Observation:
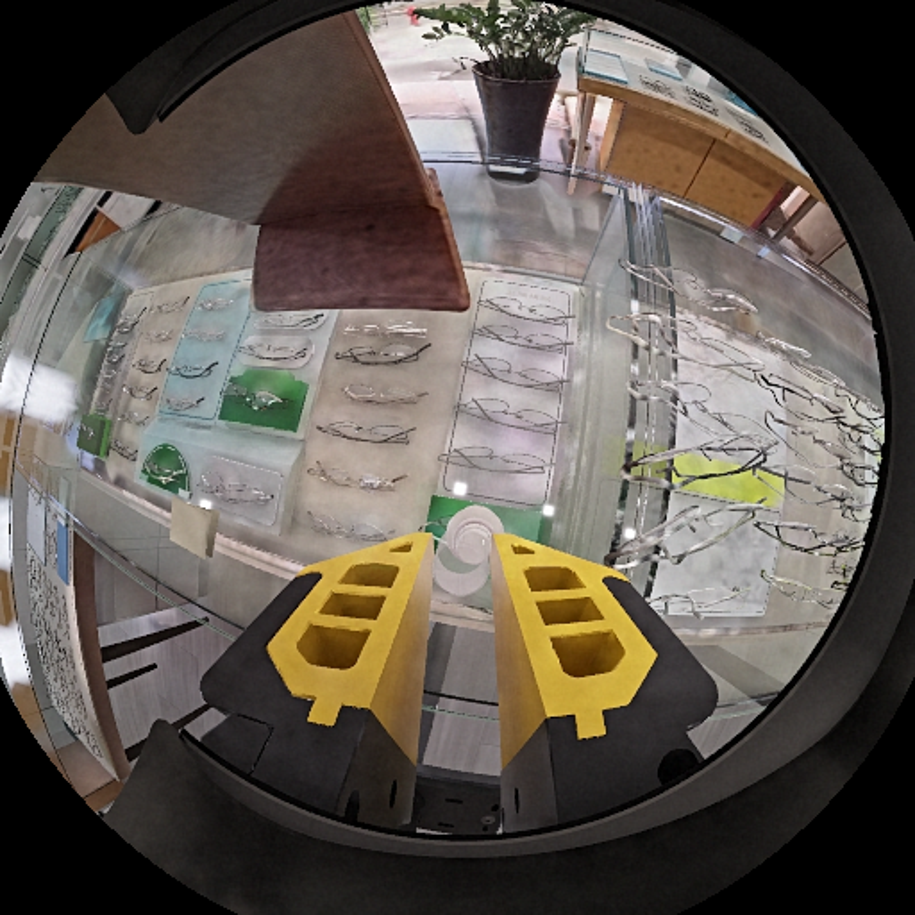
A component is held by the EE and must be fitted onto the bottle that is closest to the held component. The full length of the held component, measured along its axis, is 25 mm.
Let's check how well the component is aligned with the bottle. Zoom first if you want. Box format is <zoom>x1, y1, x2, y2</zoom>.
<zoom>360, 440, 540, 620</zoom>
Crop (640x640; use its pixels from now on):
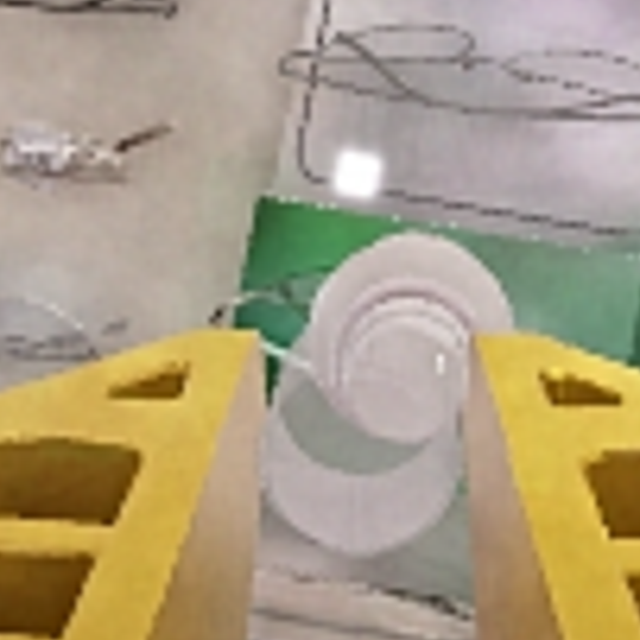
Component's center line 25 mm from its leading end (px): (358, 465)
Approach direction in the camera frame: [0.08, 0.13, 0.99]
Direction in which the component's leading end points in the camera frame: [0.02, 0.04, 1.00]

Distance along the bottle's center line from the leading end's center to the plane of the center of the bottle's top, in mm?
Unclear from nearly end-on: about 2 to 16 mm. A look from the side would help.
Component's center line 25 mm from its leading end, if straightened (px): (340, 437)
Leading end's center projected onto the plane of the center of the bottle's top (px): (366, 384)

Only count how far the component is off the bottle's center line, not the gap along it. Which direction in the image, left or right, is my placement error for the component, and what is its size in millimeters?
Left, 4.0 mm

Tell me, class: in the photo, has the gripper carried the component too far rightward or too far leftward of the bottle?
It has carried it too far leftward.

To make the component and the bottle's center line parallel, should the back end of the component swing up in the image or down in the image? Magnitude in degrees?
Up, 5°

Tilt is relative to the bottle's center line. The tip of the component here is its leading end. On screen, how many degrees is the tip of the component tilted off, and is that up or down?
5°, up

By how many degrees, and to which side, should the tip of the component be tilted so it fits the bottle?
3° to the right

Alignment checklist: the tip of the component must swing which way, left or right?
right
